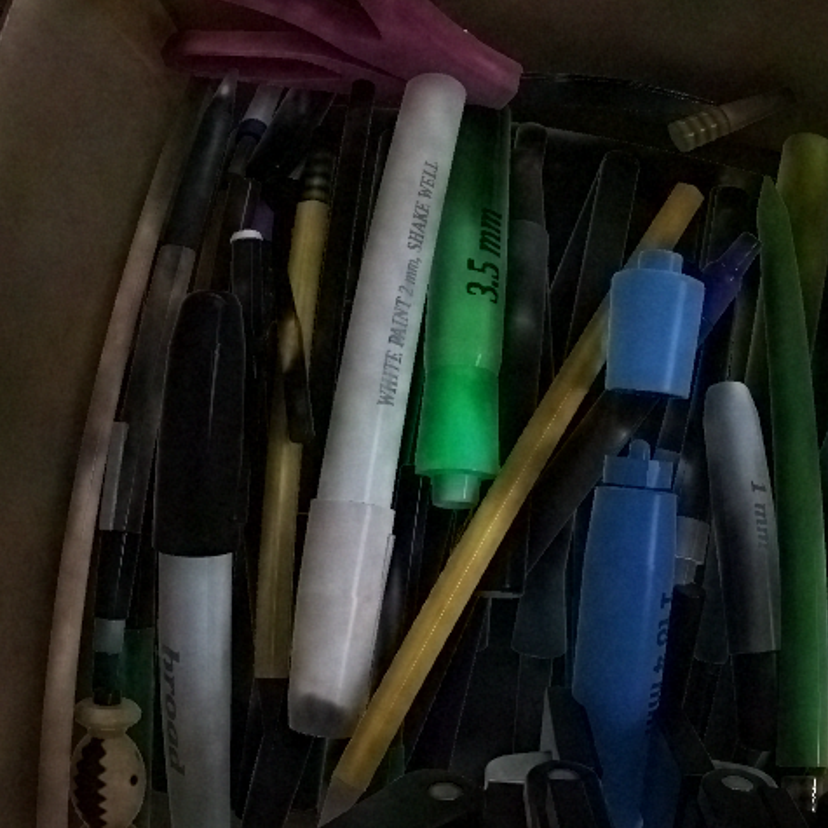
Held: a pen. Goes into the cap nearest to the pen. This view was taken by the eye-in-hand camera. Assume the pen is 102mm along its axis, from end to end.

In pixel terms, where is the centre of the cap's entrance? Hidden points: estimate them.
[646, 393]
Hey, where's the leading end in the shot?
[640, 439]
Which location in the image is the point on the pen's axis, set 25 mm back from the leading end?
[629, 569]
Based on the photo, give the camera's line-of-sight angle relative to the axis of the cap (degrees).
86
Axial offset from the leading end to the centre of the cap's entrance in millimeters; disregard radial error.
9.0 mm
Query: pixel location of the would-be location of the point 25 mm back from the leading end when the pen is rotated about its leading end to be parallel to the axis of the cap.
[626, 568]
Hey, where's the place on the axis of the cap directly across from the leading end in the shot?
[642, 439]
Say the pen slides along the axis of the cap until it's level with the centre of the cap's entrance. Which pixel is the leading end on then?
[645, 392]
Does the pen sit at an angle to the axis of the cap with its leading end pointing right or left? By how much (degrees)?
1 degree left
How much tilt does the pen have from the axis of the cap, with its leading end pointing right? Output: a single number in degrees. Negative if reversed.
-1
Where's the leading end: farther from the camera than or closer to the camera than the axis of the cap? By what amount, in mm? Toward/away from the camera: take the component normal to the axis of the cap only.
Hard to tell from this view: somewhere between 7.0 mm closer and 14.0 mm farther. A closer look or another angle would help.
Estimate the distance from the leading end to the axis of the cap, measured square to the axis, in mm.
1.6
